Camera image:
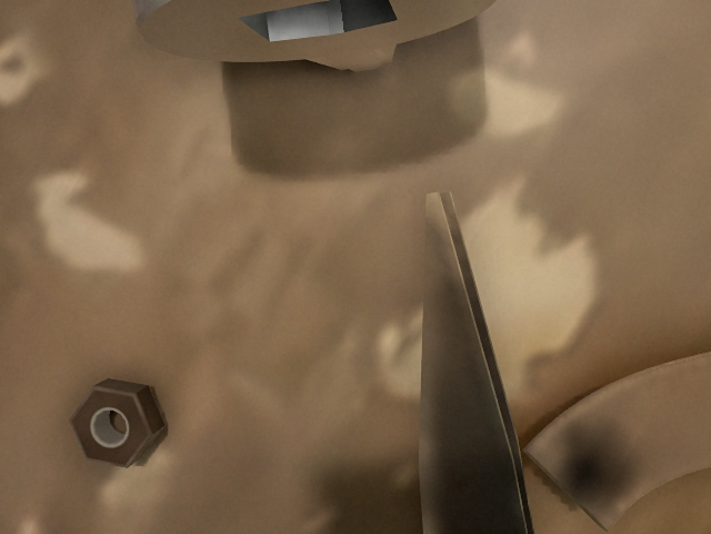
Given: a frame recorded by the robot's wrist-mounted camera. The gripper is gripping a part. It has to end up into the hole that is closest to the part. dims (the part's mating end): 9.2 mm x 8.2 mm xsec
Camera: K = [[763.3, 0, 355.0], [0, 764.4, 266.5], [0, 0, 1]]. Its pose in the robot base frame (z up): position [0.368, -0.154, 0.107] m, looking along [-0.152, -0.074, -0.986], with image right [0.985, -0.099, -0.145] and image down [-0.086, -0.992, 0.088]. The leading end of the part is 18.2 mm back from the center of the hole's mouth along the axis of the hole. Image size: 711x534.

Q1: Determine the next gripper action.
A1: Twist the part 7° clockwise, as seen from its rear end. Shift the part 9 mm left. Then slide it straight in.
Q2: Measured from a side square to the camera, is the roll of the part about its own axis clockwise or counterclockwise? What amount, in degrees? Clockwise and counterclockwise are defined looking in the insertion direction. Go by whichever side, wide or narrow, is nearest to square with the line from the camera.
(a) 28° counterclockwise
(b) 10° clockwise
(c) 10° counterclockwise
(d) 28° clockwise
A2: c
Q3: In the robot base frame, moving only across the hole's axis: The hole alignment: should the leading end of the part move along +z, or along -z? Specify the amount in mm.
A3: +z, 1 mm
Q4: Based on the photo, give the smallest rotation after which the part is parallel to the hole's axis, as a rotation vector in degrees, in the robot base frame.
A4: [-1, 0, 0]
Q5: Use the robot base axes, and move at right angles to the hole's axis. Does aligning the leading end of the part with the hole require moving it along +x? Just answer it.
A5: No
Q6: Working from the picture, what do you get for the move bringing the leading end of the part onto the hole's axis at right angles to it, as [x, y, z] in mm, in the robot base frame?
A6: [-9.3, -0.3, 0.8]
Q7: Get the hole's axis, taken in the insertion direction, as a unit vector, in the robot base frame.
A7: [-0.03, 1.00, 0.00]
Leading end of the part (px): (438, 191)
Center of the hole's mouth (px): (323, 20)
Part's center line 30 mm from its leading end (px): (474, 480)
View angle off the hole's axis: 76°
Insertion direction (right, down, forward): [-0.13, -0.99, -0.07]
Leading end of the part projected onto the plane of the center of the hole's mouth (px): (416, 6)
